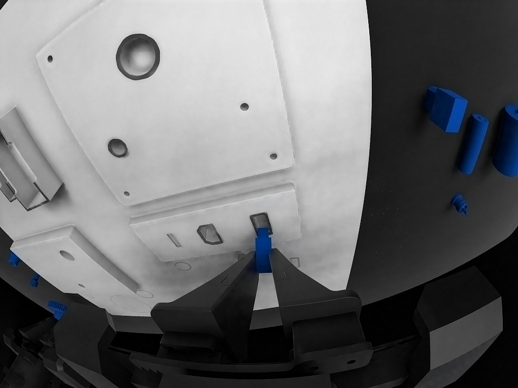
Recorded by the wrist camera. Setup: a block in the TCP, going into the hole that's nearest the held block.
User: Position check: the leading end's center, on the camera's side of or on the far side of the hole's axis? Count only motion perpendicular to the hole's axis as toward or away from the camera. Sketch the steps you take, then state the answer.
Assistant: Leading end at (263, 236), hole at (261, 225)
Gap along the axis ≈ 2.4 mm
Pushed straight in, it lands at (263, 234)
Its miss has a component of 8.9 px away from the camera
Scale that way ≈ 0.92 px/mm
Offset = 8.9 / 0.92 = 9.7 mm
=> Far side
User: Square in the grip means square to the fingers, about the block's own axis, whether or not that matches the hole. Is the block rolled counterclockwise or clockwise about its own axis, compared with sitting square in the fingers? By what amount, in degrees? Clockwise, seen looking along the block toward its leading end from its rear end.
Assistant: 8 degrees clockwise
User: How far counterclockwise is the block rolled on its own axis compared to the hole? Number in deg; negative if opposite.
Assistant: -10
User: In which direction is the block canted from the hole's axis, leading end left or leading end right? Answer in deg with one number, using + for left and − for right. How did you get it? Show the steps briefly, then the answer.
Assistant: Leading end at (263, 236)
20 mm back along its center line: (264, 260)
If it were straight, that would be at (266, 261)
The difference has a component of 2.2 px left
At about 1.59 px/mm, that's 2.2 / 1.59 = 1.4 mm
Its rear end leans asin(1.4 / 20) = 4° that way, so its leading end points right
=> -4
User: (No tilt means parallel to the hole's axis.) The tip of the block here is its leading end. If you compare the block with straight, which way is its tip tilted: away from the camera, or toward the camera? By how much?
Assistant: Away from the camera, 4 degrees
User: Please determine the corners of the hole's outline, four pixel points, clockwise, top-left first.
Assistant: (252, 217), (264, 214), (270, 232), (259, 235)
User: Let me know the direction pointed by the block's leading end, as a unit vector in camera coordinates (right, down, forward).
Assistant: [0.00, -0.63, 0.78]
